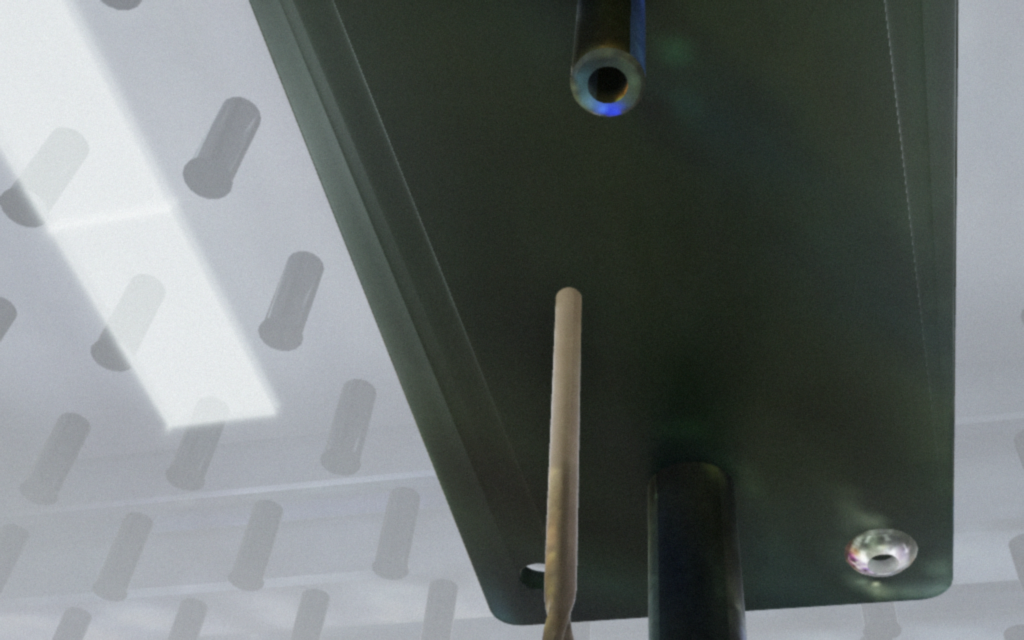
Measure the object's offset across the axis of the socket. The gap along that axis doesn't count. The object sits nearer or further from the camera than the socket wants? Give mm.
Further, 5.3 mm.

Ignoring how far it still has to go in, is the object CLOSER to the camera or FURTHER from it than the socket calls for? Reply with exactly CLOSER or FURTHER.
FURTHER

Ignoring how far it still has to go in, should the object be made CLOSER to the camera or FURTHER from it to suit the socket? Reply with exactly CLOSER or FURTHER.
CLOSER

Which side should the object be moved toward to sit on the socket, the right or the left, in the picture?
right

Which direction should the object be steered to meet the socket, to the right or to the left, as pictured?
It should be steered to the right.

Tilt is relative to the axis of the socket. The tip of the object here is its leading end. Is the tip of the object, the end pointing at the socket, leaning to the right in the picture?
No

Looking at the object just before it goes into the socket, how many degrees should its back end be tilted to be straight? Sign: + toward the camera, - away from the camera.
+3°

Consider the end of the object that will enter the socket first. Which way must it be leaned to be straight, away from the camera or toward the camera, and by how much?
Away from the camera, 3°

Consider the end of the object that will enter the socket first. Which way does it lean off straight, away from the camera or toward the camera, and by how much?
Toward the camera, 3°
